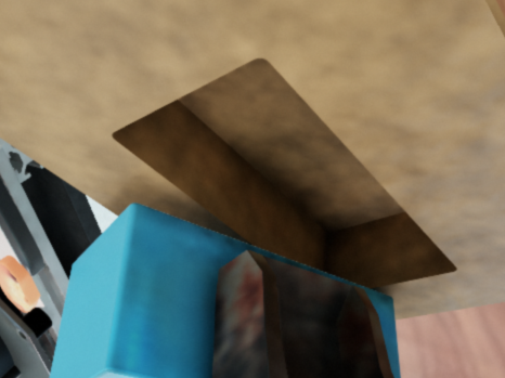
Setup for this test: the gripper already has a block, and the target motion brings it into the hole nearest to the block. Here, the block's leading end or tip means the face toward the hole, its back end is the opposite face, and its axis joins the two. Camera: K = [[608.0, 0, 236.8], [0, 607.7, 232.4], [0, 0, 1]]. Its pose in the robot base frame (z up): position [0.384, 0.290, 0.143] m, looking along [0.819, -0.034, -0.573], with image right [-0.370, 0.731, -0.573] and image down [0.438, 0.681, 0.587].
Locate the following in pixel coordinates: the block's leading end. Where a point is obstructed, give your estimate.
(237, 281)
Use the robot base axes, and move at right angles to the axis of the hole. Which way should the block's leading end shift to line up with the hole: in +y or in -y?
+y
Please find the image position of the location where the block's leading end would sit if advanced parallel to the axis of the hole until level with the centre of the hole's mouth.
(240, 263)
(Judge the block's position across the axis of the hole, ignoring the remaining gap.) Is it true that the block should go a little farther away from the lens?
No
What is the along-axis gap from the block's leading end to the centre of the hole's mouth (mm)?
4.1
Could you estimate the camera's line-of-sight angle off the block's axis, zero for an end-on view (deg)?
64
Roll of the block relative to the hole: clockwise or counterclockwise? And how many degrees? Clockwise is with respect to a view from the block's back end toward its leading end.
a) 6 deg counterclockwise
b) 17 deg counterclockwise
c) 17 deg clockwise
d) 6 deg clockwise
b
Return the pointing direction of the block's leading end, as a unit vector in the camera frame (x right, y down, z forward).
[0.04, -0.86, 0.51]
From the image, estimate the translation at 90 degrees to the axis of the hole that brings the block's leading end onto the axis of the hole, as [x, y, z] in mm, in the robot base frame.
[-25.4, 1.1, -0.6]
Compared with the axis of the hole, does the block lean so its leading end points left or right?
Left
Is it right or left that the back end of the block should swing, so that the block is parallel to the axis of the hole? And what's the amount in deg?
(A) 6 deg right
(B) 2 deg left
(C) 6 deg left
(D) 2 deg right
C
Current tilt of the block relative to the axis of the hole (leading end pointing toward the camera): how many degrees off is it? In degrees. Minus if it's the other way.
0
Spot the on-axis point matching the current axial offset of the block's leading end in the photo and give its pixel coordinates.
(298, 228)
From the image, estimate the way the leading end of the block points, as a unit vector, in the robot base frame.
[0.03, -0.57, -0.82]
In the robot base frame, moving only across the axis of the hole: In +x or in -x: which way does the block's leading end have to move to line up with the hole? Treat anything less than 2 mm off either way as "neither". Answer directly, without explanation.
-x
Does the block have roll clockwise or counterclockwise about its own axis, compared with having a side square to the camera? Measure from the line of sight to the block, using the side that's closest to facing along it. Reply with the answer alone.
Clockwise
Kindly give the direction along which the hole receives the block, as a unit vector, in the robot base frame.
[0.00, -0.49, -0.87]
